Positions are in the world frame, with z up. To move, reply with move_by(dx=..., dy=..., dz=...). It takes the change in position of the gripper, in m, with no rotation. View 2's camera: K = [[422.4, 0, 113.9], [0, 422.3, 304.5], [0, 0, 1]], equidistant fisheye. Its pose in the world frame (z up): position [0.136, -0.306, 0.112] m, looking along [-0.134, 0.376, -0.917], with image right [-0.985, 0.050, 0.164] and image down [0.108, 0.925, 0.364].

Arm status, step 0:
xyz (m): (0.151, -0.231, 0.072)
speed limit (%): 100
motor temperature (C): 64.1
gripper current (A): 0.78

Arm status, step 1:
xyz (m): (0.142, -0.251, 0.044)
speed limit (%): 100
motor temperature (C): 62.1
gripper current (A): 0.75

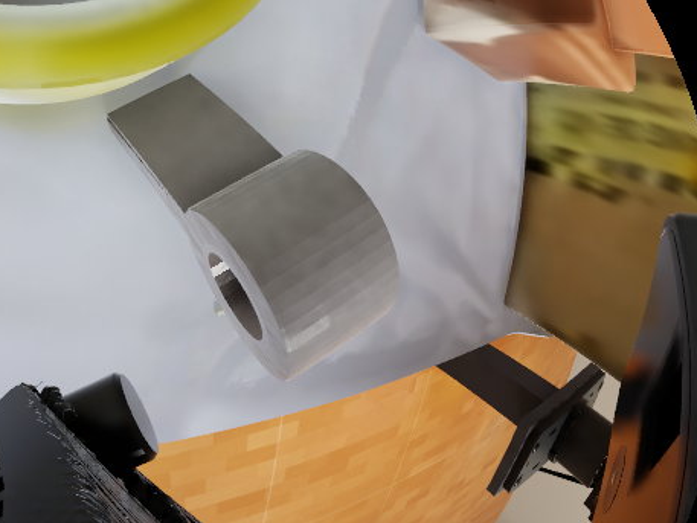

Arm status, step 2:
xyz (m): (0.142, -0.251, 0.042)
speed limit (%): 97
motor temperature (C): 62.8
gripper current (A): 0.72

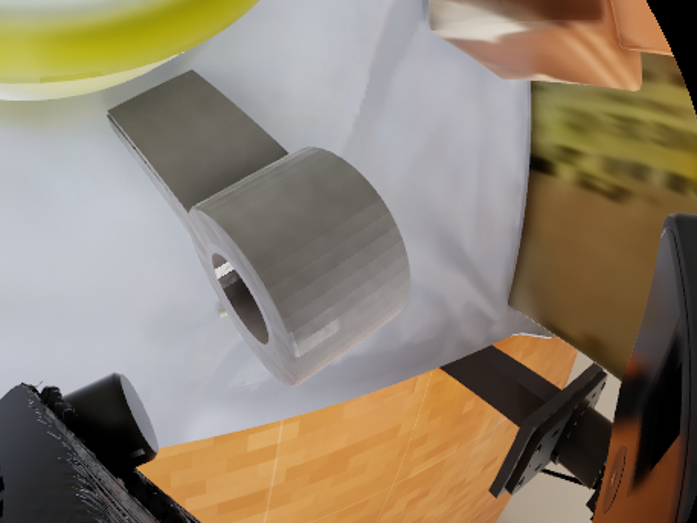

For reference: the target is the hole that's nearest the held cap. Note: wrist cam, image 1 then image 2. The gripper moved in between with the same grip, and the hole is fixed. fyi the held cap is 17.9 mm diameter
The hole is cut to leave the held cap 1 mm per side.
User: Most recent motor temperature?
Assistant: 62.8 C
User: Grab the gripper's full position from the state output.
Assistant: (0.142, -0.251, 0.042)
